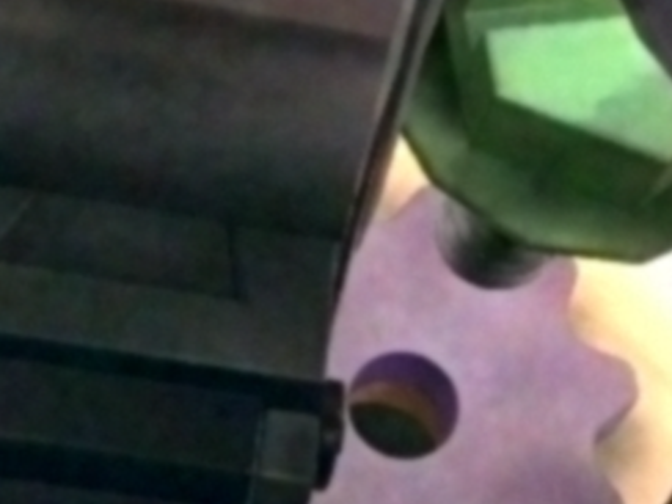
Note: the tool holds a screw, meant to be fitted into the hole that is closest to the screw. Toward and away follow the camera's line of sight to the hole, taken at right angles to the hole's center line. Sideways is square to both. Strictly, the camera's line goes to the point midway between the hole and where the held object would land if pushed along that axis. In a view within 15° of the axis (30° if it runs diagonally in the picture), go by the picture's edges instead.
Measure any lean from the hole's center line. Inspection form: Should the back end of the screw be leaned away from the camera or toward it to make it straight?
The back end should be leaned 6° away from the camera.

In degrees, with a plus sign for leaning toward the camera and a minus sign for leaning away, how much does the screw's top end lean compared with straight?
+6°

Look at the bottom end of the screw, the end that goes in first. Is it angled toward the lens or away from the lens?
away

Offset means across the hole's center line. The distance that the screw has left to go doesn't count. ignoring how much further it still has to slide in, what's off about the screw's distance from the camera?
it's too far

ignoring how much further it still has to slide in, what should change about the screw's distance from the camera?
make it closer

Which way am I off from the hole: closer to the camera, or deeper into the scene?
Deeper into the scene.
